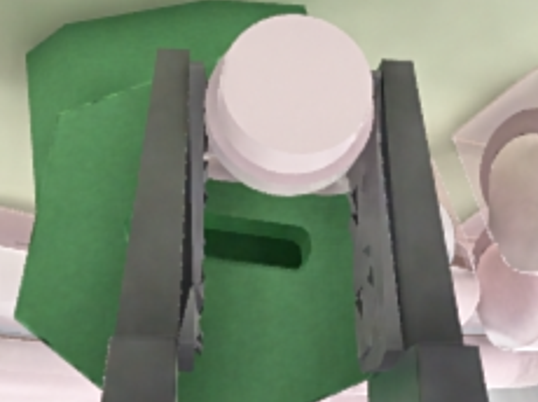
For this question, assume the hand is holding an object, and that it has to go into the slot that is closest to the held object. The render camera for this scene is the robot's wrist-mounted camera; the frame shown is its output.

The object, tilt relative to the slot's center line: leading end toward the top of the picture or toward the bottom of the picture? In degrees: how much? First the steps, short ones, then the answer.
Leading end at [265, 178]
30 mm back along its center line: [287, 111]
If it were straight, that would be at [285, 115]
The difference has a component of 3.7 px toward the top of the picture
At about 7.02 px/mm, that's 3.7 / 7.02 = 0.5 mm
Its rear end leans asin(0.5 / 30) = 1° that way, so its leading end points toward the bottom of the picture
So: 1° down
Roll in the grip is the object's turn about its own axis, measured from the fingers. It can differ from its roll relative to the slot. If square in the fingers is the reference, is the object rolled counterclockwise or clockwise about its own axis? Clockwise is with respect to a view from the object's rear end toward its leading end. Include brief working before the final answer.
Across its leading end, its midline runs from [194, 168] to [335, 189]
Square in the fingers, that would run from [193, 176] to [335, 181]
So it's rolled about 7° clockwise
So: clockwise
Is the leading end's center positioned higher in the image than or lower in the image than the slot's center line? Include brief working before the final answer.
Leading end at [265, 178], slot at [218, 236]
Gap along the axis ≈ 10.4 mm
Pushed straight in, it lands at [259, 195]
Its miss has a component of 42.0 px toward the top of the picture
Scale that way ≈ 5.4 px/mm
Offset = 42.0 / 5.4 = 7.8 mm
So: higher
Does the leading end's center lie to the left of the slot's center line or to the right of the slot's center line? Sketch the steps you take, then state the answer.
Leading end at [265, 178], slot at [218, 236]
Gap along the axis ≈ 10.4 mm
Pushed straight in, it lands at [259, 195]
Its miss has a component of 41.5 px right
Scale that way ≈ 5.54 px/mm
Offset = 41.5 / 5.54 = 7.5 mm
So: right
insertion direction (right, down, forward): [-0.07, 0.30, 0.95]
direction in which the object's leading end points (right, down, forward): [-0.07, 0.32, 0.94]
